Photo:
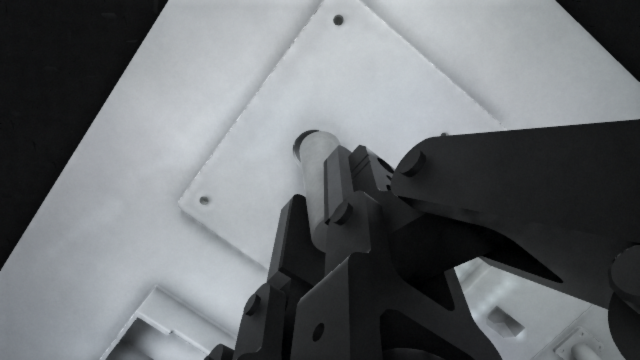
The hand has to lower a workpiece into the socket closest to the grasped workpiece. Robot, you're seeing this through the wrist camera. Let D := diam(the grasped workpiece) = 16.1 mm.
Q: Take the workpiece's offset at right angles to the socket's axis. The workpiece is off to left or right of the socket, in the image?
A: Right
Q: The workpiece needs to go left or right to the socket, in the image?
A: Left
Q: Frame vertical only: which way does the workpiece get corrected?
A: Toward the bottom
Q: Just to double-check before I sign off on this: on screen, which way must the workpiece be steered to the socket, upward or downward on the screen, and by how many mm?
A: Downward, 2.2 mm
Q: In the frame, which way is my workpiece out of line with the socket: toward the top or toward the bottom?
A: top
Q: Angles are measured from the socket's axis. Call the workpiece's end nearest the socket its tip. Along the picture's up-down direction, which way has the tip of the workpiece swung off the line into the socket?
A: Upward
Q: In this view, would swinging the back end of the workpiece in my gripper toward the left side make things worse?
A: No
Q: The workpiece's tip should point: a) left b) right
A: b
